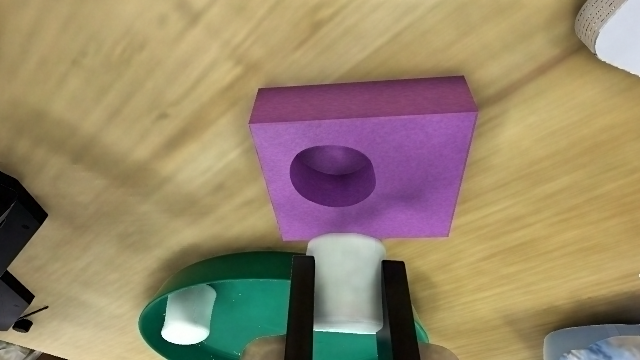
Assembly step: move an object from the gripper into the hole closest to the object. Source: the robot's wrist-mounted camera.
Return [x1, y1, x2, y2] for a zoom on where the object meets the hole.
[210, 50, 520, 360]
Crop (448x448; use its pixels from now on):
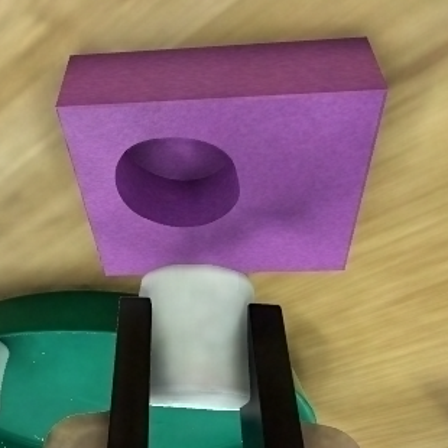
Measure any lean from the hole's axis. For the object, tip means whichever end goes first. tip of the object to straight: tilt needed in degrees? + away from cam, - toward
+17°
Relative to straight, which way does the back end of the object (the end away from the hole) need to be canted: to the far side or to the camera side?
Camera side
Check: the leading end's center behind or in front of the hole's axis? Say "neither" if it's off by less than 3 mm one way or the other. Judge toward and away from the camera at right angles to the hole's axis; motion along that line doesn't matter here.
Behind
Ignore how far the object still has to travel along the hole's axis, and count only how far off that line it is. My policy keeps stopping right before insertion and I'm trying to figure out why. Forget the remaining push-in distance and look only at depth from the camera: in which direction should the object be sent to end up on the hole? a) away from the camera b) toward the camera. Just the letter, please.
b
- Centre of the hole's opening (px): (176, 185)
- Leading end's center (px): (197, 278)
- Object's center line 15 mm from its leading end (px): (195, 340)
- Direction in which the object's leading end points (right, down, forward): [0.05, -0.89, 0.46]
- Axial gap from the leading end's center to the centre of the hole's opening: 15.5 mm
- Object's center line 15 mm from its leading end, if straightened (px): (197, 333)
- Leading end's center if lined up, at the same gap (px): (174, 235)
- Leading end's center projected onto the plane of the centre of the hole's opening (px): (197, 229)
